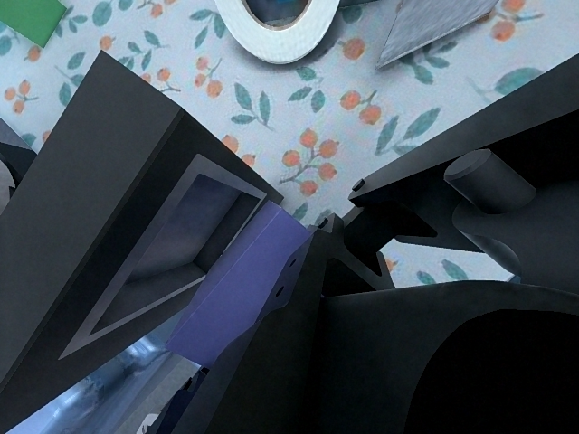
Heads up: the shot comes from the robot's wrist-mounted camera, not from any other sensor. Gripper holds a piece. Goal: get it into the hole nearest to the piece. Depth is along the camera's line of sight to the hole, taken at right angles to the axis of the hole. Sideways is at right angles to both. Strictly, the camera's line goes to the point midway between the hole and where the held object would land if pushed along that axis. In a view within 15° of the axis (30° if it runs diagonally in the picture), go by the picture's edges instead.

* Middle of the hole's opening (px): (204, 244)
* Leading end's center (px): (233, 247)
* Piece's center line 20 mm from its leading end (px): (260, 266)
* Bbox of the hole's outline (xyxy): [86, 172, 261, 338]
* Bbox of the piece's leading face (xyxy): [160, 199, 280, 349]
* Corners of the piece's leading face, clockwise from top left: (268, 199), (280, 206), (160, 349), (210, 268)
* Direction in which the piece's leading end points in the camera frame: [-0.74, -0.63, -0.24]
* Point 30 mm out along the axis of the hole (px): (244, 276)
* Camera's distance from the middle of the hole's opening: 11.1 cm
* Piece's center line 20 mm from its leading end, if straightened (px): (259, 269)
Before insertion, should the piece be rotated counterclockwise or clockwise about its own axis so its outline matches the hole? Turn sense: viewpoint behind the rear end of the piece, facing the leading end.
Counterclockwise
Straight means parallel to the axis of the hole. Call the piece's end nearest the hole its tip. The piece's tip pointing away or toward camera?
toward
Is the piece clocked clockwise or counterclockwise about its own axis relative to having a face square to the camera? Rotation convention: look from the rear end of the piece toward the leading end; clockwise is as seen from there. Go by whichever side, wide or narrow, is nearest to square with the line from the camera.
Counterclockwise
